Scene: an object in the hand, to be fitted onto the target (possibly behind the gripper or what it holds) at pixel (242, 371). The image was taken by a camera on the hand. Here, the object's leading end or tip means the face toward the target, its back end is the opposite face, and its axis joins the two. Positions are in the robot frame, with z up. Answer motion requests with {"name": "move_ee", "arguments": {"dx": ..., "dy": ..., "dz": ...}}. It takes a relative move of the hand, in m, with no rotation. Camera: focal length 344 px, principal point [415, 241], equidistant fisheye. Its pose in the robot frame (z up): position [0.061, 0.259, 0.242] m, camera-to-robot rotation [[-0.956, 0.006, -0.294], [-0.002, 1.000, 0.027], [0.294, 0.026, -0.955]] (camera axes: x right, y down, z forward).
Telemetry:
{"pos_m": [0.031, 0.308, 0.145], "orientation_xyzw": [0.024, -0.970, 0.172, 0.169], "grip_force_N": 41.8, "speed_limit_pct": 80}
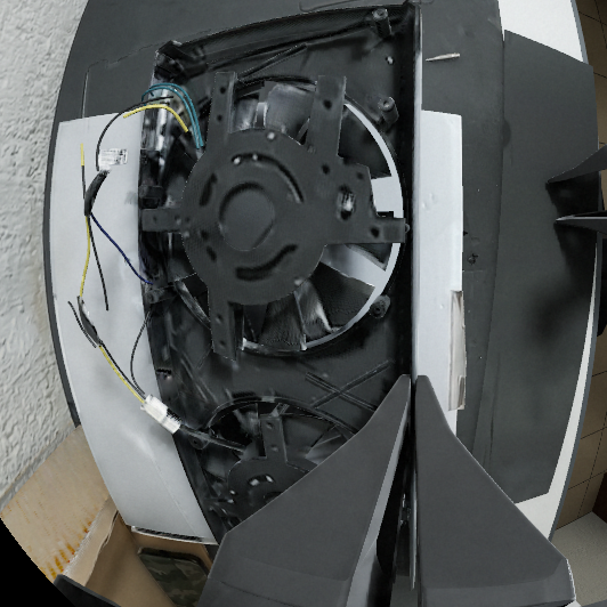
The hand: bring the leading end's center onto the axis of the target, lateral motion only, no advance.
{"name": "move_ee", "arguments": {"dx": 0.017, "dy": 0.011, "dz": 0.000}}
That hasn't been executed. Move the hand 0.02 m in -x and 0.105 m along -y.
{"name": "move_ee", "arguments": {"dx": -0.020, "dy": -0.105, "dz": 0.000}}
